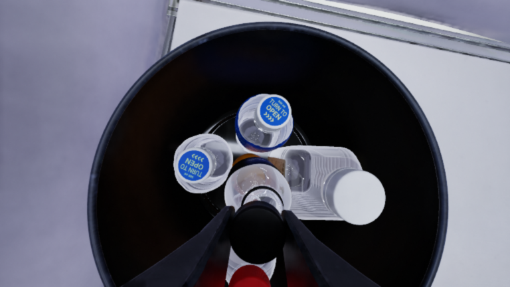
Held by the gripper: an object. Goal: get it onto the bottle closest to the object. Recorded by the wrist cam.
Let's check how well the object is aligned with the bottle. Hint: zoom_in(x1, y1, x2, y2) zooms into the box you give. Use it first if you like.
zoom_in(190, 170, 290, 270)
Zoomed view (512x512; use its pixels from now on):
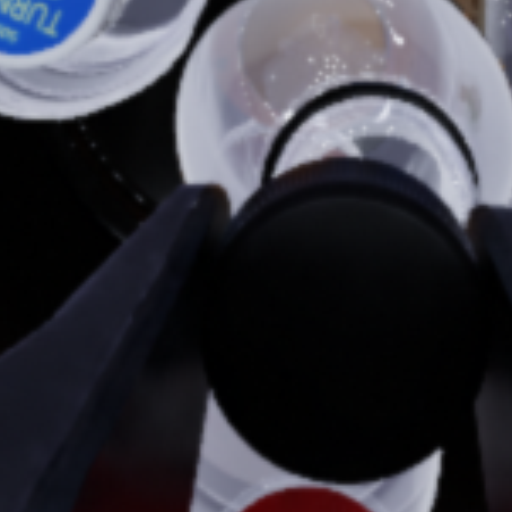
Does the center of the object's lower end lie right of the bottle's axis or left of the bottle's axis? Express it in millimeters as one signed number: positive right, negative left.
-6
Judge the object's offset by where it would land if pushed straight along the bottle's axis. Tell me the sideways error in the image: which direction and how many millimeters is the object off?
Left, 6 mm
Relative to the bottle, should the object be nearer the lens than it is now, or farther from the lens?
Nearer
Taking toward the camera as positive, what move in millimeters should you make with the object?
1 mm
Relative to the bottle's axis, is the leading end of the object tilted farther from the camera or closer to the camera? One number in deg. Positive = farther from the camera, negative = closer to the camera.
1.6
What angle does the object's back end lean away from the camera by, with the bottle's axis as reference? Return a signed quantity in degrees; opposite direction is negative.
-1.6
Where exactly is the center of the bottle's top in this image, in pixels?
(378, 221)
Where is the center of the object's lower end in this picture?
(344, 293)
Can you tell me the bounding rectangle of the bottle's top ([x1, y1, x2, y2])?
[281, 122, 474, 320]
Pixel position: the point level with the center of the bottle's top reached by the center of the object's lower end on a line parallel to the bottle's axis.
(335, 244)
